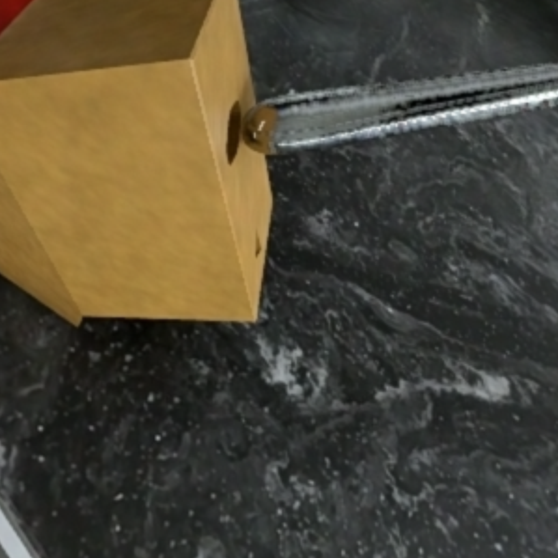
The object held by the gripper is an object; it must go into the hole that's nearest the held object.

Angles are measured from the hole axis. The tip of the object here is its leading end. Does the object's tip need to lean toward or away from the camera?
It needs to lean away from the camera.

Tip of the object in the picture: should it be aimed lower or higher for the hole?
higher
